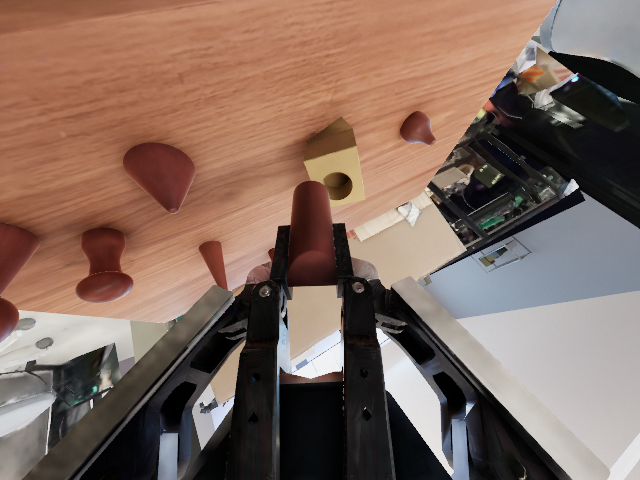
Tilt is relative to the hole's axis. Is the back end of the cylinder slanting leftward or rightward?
It slants rightward.

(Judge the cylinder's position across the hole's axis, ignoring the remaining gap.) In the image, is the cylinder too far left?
Yes

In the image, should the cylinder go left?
No

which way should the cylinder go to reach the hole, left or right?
right

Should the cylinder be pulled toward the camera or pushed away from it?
pushed
